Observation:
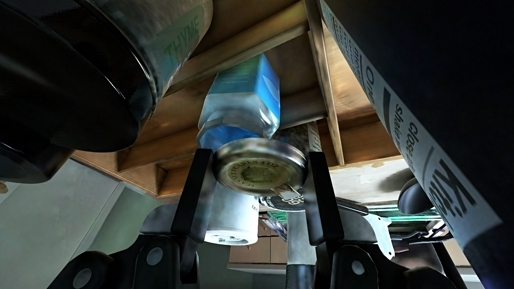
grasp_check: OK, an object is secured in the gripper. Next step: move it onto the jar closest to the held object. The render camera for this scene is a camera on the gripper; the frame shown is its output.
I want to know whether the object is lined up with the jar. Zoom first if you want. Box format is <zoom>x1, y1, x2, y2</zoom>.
<zoom>170, 39, 420, 289</zoom>
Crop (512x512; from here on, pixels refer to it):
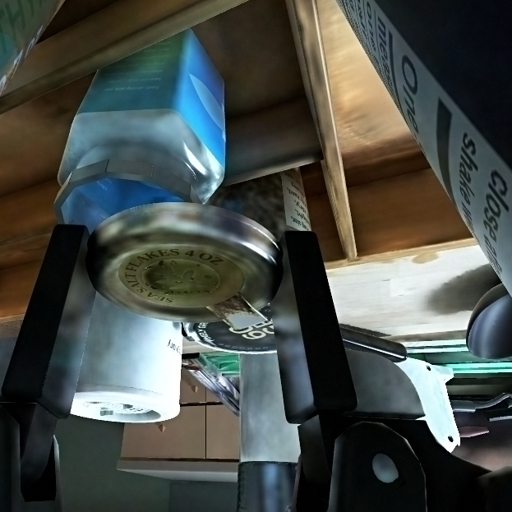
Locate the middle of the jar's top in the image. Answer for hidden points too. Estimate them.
(130, 226)
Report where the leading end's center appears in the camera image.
(184, 263)
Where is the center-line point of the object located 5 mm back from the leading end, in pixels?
(182, 281)
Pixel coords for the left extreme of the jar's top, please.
(54, 217)
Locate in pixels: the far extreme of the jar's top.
(129, 265)
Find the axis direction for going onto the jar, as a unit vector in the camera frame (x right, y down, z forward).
[0.06, -0.78, 0.63]
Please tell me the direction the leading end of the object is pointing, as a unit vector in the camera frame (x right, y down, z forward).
[0.07, -0.78, 0.62]
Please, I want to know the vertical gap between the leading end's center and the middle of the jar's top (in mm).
13.1 mm
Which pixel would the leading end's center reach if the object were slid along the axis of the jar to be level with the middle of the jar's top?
(186, 223)
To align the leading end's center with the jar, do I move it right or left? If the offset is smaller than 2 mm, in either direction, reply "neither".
left
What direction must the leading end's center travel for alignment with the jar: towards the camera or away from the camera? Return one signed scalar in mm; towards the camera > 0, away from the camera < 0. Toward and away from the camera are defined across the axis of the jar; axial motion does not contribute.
-4.7
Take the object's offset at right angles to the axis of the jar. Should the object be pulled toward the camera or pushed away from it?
pushed
